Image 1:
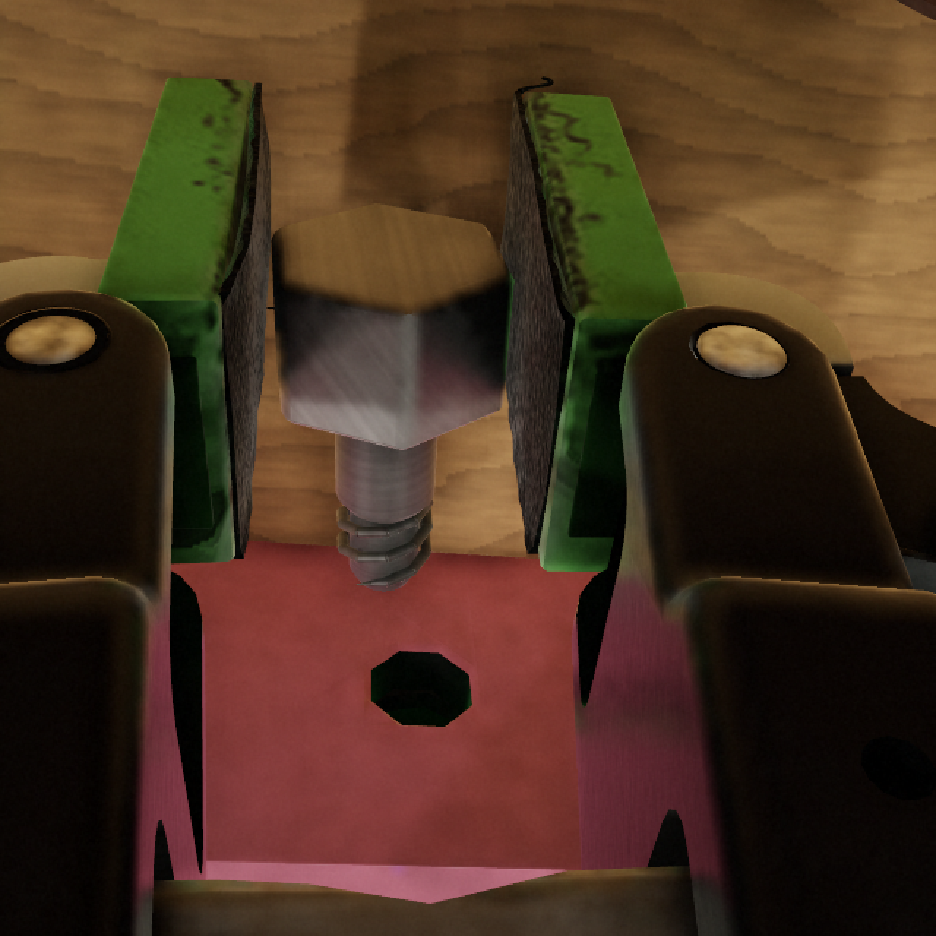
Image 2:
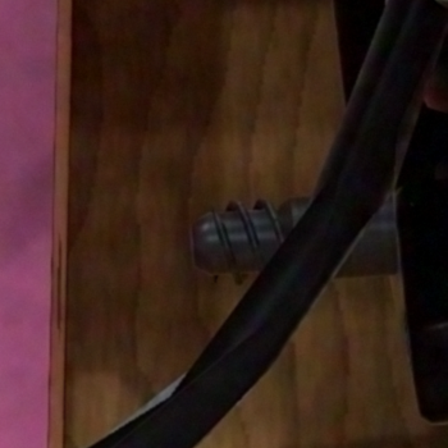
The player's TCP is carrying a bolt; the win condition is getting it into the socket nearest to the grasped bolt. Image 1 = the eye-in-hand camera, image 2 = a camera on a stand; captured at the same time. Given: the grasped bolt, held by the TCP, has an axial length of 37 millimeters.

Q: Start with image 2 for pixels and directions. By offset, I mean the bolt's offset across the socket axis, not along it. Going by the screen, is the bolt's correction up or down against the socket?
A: The correction is down on the screen.
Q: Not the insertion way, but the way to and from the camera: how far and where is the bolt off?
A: 3.3 mm too far from the camera
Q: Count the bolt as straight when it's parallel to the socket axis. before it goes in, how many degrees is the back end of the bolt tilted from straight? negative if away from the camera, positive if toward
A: -2.8°
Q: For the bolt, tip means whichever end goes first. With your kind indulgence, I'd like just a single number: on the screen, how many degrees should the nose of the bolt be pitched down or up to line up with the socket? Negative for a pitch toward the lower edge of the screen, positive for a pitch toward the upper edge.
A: +3.9°
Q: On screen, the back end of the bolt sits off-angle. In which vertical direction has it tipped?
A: Up
